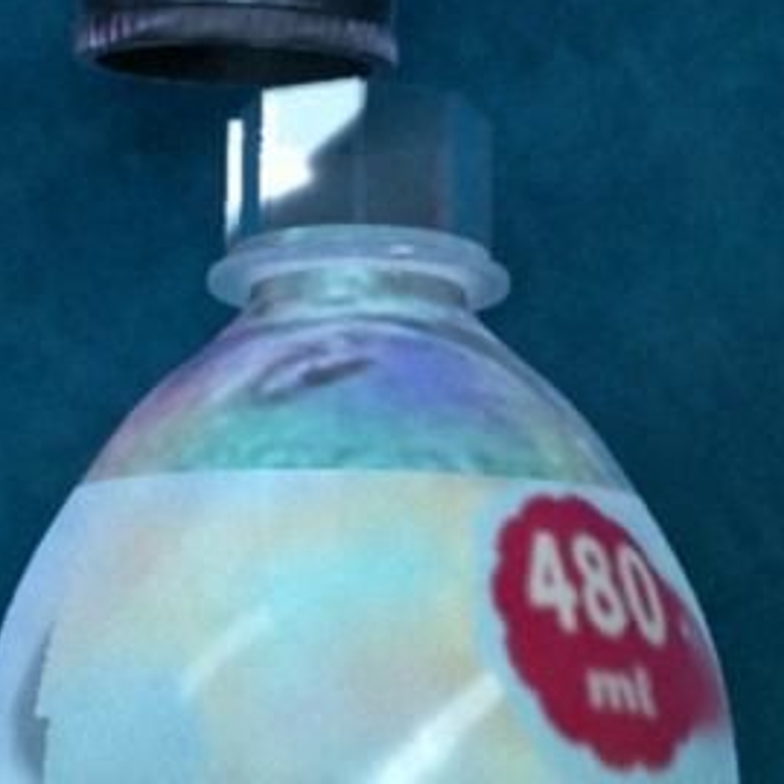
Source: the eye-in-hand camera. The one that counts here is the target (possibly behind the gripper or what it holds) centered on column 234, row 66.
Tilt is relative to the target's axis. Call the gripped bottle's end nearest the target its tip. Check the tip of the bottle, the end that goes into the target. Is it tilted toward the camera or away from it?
Away from it

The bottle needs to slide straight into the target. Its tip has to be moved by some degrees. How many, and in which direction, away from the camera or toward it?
12 degrees, toward the camera.

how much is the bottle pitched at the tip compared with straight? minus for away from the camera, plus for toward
-12°

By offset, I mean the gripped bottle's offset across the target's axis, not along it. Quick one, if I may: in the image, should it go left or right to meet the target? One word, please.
left

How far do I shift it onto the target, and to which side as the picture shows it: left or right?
12 mm to the left

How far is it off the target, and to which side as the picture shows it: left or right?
12 mm to the right

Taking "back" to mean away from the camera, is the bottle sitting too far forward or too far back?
too far back
